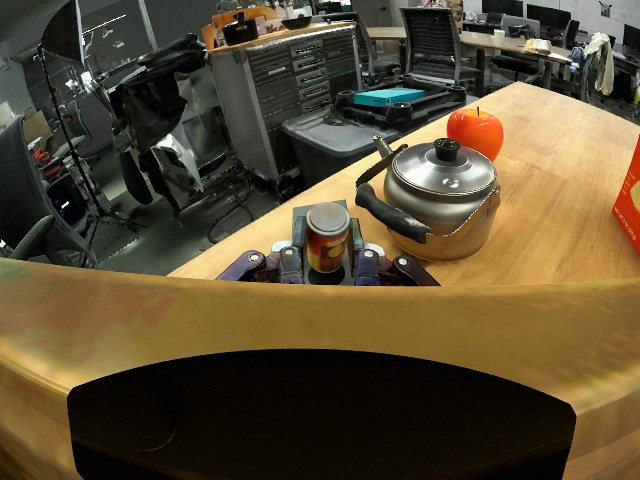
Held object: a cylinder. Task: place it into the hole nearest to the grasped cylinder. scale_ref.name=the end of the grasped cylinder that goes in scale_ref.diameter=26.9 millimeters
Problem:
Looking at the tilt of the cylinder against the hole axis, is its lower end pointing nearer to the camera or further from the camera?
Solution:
further

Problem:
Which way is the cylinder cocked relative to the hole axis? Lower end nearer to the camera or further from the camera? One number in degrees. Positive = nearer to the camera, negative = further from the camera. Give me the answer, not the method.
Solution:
-15

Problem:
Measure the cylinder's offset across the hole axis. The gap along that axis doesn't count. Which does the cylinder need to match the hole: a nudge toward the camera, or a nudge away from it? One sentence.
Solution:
It needs a nudge toward the camera.

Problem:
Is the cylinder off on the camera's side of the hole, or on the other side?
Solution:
the other side

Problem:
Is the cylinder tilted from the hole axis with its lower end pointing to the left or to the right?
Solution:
left
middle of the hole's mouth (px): (326, 274)
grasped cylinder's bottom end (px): (325, 257)
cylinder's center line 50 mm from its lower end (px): (328, 216)
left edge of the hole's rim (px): (307, 278)
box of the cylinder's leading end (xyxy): [307, 243, 343, 273]
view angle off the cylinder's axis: 31°
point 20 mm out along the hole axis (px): (322, 255)
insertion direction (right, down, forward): [0.15, 0.73, 0.66]
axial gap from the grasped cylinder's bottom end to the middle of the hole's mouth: 4 mm
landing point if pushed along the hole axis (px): (326, 261)
